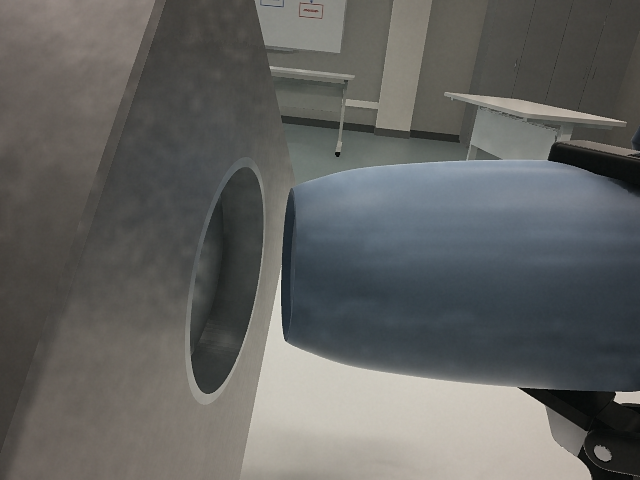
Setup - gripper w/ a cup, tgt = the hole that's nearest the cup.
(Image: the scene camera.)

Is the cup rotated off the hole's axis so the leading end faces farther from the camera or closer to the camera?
Closer
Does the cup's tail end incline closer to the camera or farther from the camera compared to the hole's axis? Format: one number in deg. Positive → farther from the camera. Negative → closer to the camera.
14
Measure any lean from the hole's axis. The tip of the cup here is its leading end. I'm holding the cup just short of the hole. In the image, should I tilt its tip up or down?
Up
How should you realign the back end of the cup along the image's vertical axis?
Tilt it down
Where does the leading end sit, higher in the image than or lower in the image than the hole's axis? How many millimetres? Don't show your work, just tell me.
Higher, 6.4 mm
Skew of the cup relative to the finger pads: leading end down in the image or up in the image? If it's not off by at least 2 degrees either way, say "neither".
neither
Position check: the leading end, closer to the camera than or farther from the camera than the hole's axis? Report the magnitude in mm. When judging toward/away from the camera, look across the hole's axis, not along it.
Farther, 12.7 mm
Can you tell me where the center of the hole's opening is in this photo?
(234, 278)
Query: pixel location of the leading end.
(286, 263)
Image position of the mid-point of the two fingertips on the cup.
(506, 251)
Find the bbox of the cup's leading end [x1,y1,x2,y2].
[280, 185, 295, 343]
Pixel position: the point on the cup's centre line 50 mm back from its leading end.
(441, 269)
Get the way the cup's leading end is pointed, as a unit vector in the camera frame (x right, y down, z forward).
[-0.99, -0.04, -0.16]
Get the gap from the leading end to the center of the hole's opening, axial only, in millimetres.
11.8 mm
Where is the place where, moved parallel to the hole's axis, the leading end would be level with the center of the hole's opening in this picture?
(249, 258)
